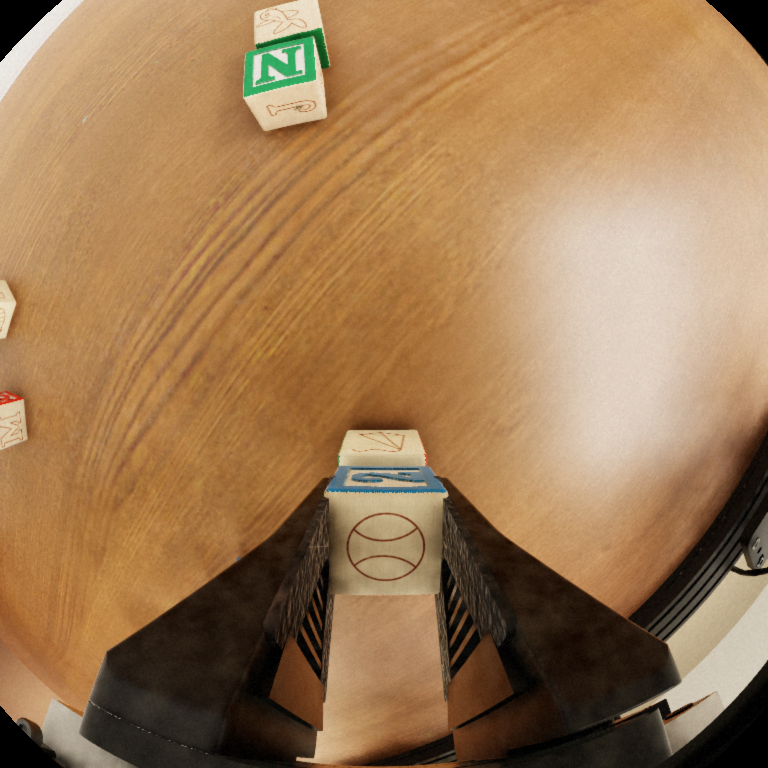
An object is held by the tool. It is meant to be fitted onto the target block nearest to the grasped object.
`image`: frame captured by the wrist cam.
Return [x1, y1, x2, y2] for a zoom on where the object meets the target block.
[280, 380, 520, 620]
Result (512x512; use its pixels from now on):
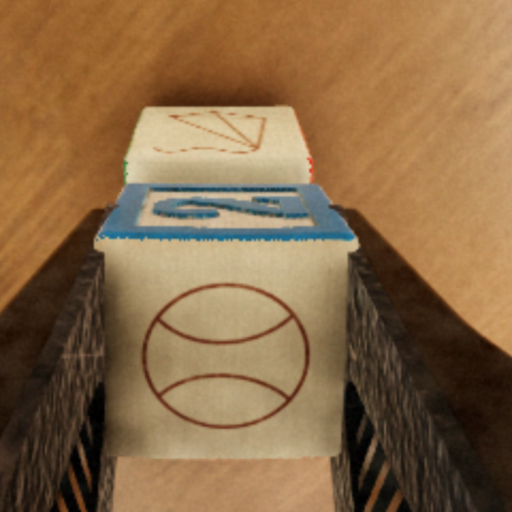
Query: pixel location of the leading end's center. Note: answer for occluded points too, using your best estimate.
(221, 276)
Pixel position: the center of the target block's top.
(218, 244)
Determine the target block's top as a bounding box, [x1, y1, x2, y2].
[121, 157, 313, 320]
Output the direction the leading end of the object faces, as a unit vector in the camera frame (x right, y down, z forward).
[-0.02, 0.03, 1.00]
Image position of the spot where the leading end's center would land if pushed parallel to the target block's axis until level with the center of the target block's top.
(221, 254)
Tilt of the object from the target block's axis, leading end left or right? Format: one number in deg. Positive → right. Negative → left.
-1
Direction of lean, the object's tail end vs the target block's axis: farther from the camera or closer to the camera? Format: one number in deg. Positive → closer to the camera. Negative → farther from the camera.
10
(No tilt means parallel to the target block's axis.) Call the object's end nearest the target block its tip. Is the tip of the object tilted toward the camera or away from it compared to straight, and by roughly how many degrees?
Away from the camera, 10°
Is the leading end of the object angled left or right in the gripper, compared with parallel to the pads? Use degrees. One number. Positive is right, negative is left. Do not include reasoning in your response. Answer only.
0
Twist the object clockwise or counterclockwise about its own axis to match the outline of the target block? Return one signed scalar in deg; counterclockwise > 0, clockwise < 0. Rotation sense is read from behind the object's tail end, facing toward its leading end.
1
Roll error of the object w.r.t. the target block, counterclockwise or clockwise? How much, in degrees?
clockwise, 1°
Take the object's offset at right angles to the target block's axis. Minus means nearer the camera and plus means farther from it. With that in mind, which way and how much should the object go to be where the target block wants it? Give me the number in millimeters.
-1.7 mm
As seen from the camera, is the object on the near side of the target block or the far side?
far
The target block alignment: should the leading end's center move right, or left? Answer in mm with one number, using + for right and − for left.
-0.4
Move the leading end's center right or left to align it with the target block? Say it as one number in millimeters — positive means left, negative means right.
0.4
